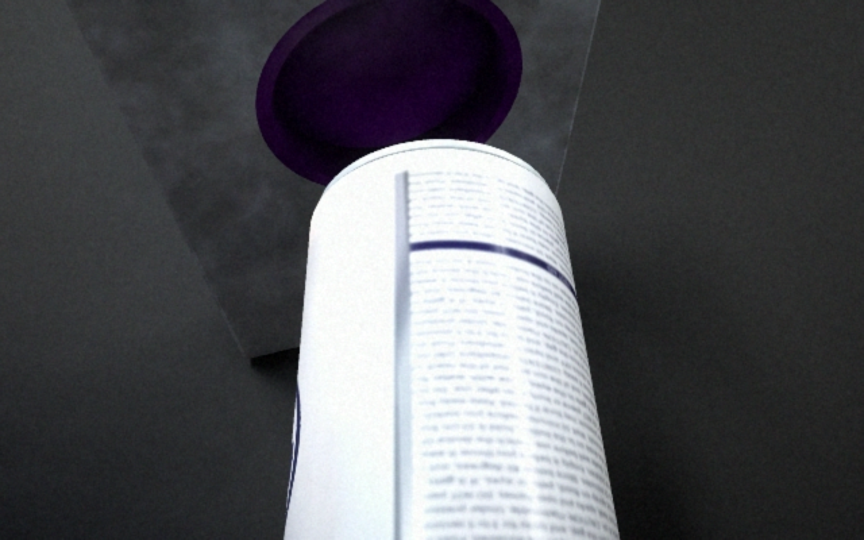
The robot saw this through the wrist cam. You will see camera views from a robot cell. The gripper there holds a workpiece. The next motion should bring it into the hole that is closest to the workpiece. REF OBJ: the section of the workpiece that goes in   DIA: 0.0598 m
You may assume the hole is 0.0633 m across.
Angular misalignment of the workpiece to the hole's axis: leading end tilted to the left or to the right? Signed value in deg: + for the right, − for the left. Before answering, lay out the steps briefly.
Leading end at [436, 223]
50 mm back along its center line: [445, 416]
If it were straight, that would be at [500, 411]
The difference has a component of 54.1 px to the left
At about 4.91 px/mm, that's 54.1 / 4.91 = 11.0 mm
Its tail end leans asin(11.0 / 50) = 13° that way, so its leading end points to the right
Answer: 13
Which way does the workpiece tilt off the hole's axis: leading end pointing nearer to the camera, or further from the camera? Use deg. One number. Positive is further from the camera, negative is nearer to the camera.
4
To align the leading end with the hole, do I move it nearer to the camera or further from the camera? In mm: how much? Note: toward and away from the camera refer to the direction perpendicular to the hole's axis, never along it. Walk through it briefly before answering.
Leading end at [436, 223], hole at [393, 99]
Gap along the axis ≈ 37.7 mm
Pushed straight in, it lands at [399, 116]
Its miss has a component of 17.6 px further from the camera
Scale that way ≈ 2.73 px/mm
Offset = 17.6 / 2.73 = 6.4 mm
Answer: Nearer, 6.4 mm
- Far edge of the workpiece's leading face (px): [456, 287]
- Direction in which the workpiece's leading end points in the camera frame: [-0.03, -0.82, 0.58]
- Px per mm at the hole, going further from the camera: 2.8
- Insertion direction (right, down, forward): [-0.26, -0.81, 0.53]
